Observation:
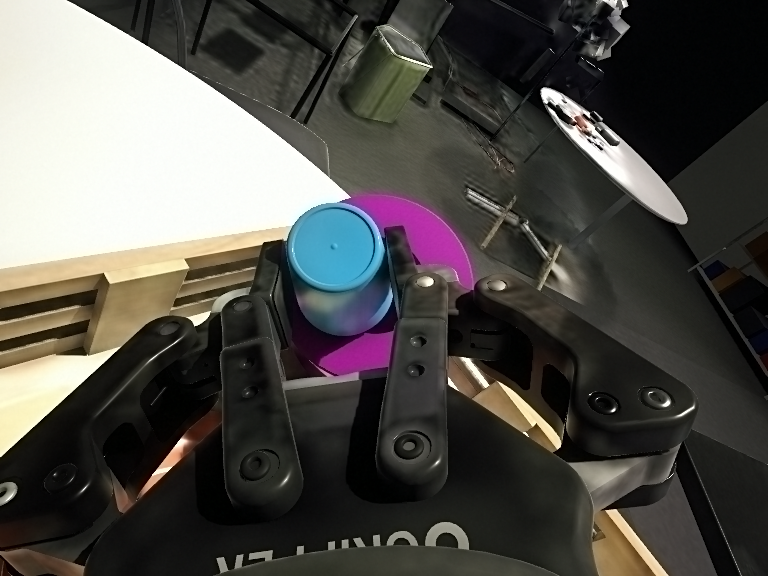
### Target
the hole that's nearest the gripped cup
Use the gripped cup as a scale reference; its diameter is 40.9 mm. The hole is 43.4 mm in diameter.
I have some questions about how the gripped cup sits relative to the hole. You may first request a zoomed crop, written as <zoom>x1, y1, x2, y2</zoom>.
<zoom>150, 150, 470, 470</zoom>
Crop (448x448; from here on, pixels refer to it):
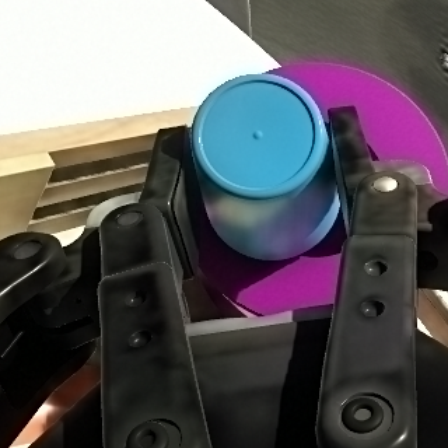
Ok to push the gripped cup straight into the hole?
No. Shift the gripped cup 13.1 mm right and 1.4 mm farther from the camera. Then push it straight in.
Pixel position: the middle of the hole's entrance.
(315, 187)
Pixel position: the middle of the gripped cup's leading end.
(273, 193)
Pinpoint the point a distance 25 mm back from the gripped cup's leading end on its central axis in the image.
(266, 169)
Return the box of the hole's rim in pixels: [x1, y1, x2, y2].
[245, 121, 386, 257]
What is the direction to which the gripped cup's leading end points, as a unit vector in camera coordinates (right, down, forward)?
[-0.01, 0.25, 0.97]
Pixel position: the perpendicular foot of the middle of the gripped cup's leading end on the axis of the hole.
(315, 184)
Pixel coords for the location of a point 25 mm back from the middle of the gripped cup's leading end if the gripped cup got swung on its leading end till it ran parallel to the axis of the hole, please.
(267, 167)
